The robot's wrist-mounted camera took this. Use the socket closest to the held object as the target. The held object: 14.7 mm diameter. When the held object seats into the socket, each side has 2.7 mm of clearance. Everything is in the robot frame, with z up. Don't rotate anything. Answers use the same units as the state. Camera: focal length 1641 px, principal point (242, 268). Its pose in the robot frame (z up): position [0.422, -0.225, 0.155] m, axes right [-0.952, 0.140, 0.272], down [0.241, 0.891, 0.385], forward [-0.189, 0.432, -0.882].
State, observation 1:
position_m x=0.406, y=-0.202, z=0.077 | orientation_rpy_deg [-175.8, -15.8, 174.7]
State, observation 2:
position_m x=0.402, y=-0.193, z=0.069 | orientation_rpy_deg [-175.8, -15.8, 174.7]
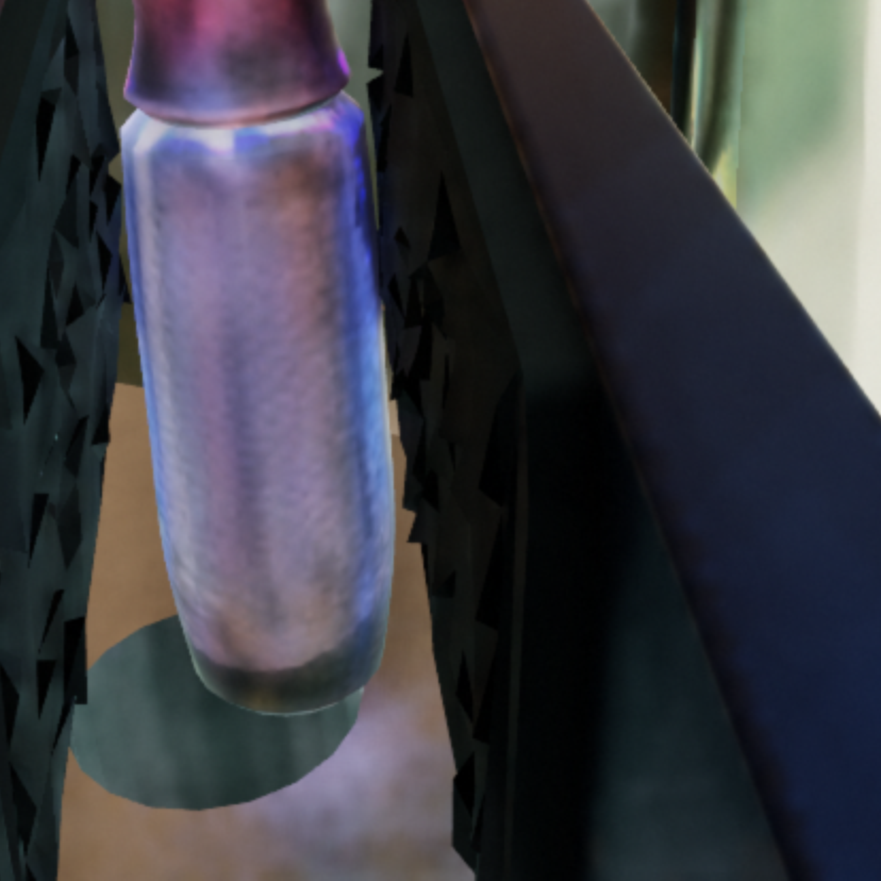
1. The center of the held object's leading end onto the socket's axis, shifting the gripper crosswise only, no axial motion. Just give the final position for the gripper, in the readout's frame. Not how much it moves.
x=0.407, y=-0.193, z=0.066
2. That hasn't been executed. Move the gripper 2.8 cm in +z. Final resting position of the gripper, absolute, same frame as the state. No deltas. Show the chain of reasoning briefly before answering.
Now at x=0.402, y=-0.193, z=0.069
Move by x=0.000, y=0.000, z=0.028
x: 0.402 + 0.000 = 0.402
y: -0.193 + 0.000 = -0.193
z: 0.069 + 0.028 = 0.097
Answer: x=0.402, y=-0.193, z=0.097
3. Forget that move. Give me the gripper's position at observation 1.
x=0.406, y=-0.202, z=0.077
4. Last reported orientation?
[-175.8, -15.8, 174.7]
